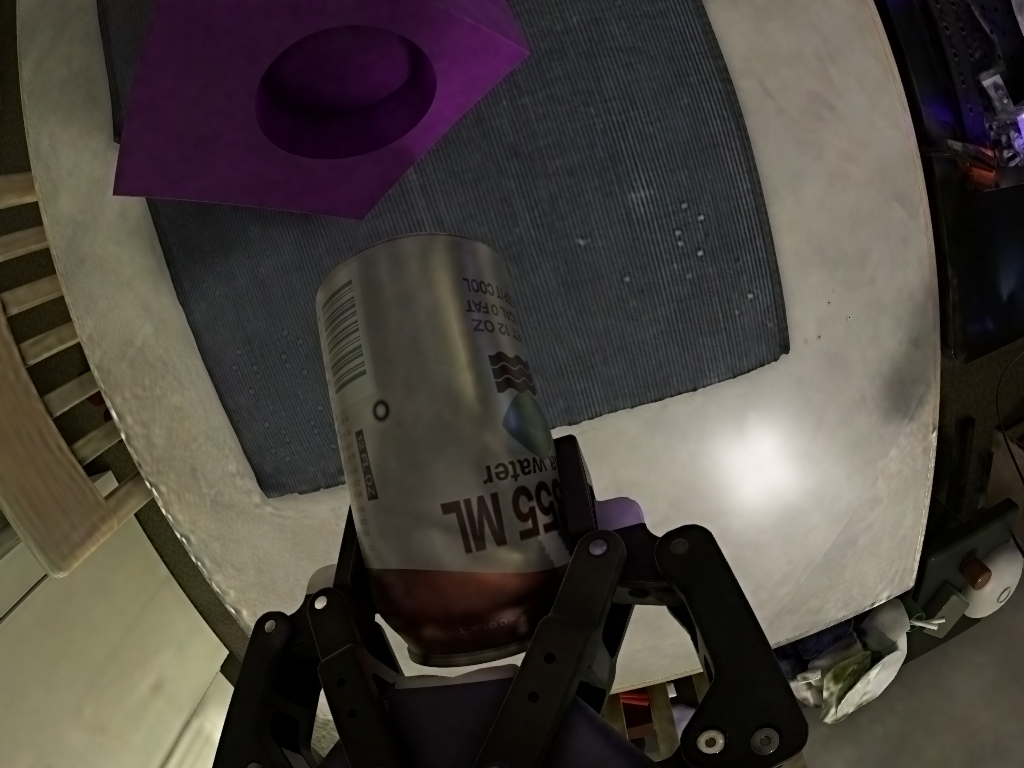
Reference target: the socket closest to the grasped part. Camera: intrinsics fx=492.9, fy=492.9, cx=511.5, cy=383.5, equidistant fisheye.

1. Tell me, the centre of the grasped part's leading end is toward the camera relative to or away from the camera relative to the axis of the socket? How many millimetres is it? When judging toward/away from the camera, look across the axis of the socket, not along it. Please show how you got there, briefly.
Leading end at (407, 274), socket at (344, 99)
Gap along the axis ≈ 72.1 mm
Pushed straight in, it lands at (377, 124)
Its miss has a component of 30.8 px away from the camera
Scale that way ≈ 1.69 px/mm
Offset = 30.8 / 1.69 = 18.2 mm
Final answer: 18.2 mm away

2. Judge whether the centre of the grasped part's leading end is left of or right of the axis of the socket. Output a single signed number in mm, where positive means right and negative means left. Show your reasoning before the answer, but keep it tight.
Leading end at (407, 274), socket at (344, 99)
Gap along the axis ≈ 72.1 mm
Pushed straight in, it lands at (377, 124)
Its miss has a component of 28.8 px right
Scale that way ≈ 2.51 px/mm
Offset = 28.8 / 2.51 = 11.5 mm
Final answer: +11.5

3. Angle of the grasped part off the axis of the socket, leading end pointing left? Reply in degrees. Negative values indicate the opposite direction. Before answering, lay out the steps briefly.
Leading end at (407, 274)
50 mm back along its center line: (437, 411)
If it were straight, that would be at (439, 413)
The difference has a component of 1.9 px left
At about 3.14 px/mm, that's 1.9 / 3.14 = 0.6 mm
Its tail end leans asin(0.6 / 50) = 1° that way, so its leading end points right
Final answer: -1

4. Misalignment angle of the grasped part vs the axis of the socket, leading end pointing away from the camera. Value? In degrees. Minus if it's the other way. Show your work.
If it were straight, the grasped part would be seen about 64° from end-on
It's seen about 61° from end-on
Its tail end leans 64 - 61 = 3° toward the camera, so its leading end points away from the camera
Final answer: +3

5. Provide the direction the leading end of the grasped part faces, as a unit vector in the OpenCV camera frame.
[-0.26, -0.93, 0.24]

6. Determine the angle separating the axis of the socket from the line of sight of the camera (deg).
43

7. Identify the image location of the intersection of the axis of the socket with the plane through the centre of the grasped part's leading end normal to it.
(368, 257)
